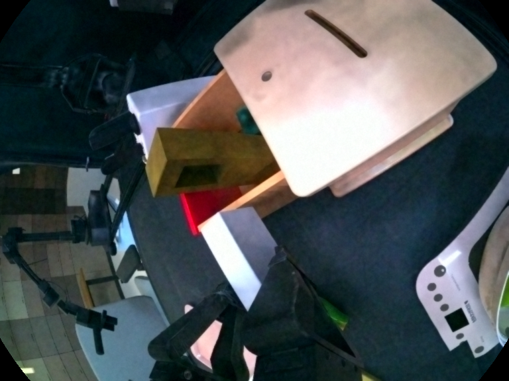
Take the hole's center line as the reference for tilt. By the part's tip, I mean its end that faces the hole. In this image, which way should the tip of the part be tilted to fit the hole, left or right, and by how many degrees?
Right, 3 degrees
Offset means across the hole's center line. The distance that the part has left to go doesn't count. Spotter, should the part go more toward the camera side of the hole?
Yes
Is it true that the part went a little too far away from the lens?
Yes
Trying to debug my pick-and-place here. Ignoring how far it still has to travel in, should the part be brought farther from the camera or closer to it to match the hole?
Closer
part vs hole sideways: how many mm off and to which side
2.4 mm, right
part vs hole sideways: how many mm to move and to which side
2.4 mm, left
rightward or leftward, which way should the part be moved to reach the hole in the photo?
leftward
